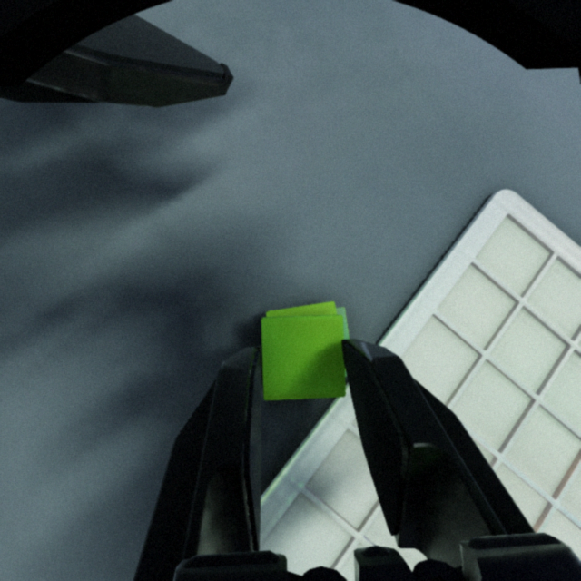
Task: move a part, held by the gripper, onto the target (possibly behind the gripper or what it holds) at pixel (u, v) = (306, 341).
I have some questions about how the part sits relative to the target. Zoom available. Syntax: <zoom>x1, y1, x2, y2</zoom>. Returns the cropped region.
<zoom>190, 250, 400, 460</zoom>
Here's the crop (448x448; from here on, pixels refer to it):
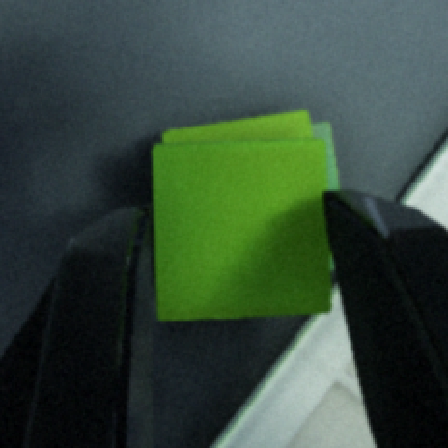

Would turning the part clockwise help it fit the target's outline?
No.

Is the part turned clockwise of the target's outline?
Yes.

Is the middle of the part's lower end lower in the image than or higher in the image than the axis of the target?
Lower

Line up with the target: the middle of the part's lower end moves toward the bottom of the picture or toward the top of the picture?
Up
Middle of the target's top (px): (247, 195)
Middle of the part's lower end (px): (240, 225)
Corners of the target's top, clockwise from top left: (160, 131), (308, 108), (334, 259), (184, 286)
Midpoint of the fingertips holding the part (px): (240, 217)
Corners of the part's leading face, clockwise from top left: (152, 143), (322, 137), (328, 307), (157, 315)
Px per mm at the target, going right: 5.6
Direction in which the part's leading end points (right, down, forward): [-0.04, 0.03, 1.00]
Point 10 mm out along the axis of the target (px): (257, 197)

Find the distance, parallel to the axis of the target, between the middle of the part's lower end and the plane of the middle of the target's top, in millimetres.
Unclear from nearly end-on: probably 3 to 17 mm. A look from the side would settle it.
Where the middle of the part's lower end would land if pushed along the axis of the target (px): (230, 220)
